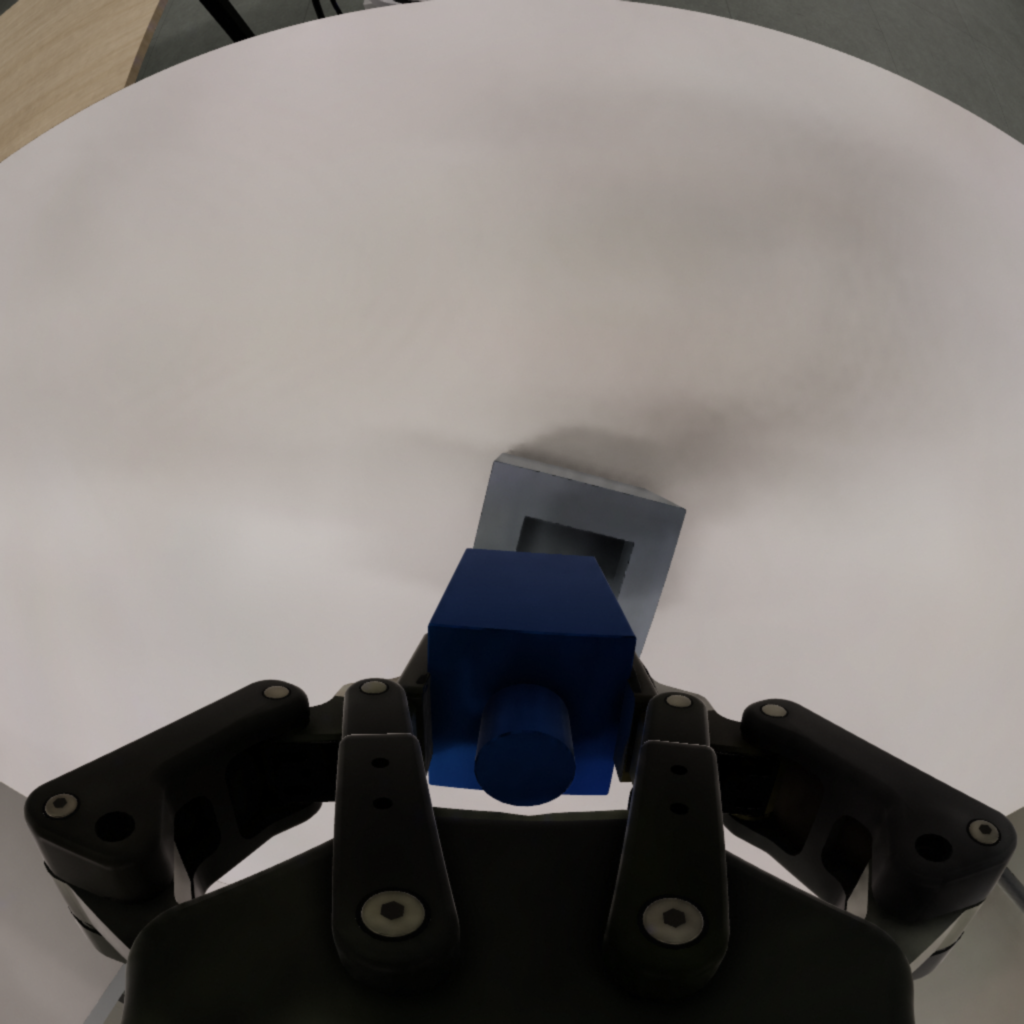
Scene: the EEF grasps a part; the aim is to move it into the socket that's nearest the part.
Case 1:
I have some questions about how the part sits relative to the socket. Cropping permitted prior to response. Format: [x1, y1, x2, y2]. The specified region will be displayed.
[360, 400, 760, 800]
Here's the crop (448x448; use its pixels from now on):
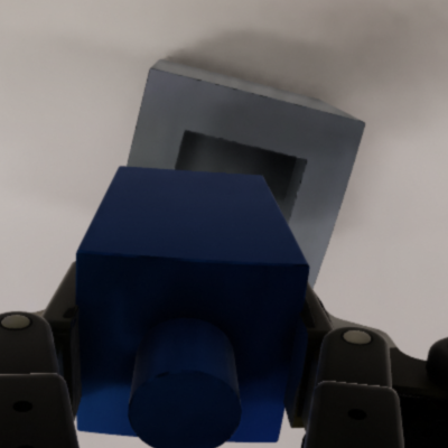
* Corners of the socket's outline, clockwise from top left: (184, 129), (307, 159), (272, 273), (154, 247)
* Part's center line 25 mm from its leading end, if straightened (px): (186, 270)
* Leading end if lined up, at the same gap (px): (242, 253)
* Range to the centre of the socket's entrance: 23.2 cm
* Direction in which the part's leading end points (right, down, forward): [0.03, -0.16, 0.99]

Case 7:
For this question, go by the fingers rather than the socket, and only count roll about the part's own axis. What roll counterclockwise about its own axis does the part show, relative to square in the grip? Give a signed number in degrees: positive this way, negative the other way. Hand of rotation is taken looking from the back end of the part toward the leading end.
-1

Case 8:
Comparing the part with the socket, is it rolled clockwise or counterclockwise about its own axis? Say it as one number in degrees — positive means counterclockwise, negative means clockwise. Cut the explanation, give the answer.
10

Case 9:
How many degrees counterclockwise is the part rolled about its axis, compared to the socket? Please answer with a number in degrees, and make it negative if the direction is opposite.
10
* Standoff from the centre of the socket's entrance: 52.5 mm
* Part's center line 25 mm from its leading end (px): (185, 270)
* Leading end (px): (186, 238)
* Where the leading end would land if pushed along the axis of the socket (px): (186, 192)
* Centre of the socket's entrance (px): (230, 204)

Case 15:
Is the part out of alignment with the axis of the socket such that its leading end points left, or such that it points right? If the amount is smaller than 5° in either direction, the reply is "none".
none

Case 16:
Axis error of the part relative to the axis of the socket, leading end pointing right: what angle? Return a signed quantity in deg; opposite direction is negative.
0

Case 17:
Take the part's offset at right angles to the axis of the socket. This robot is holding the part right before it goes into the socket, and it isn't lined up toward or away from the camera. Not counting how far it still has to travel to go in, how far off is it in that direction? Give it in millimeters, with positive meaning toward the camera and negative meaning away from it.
+7.4 mm

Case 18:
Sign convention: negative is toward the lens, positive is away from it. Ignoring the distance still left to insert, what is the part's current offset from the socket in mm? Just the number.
-7.4
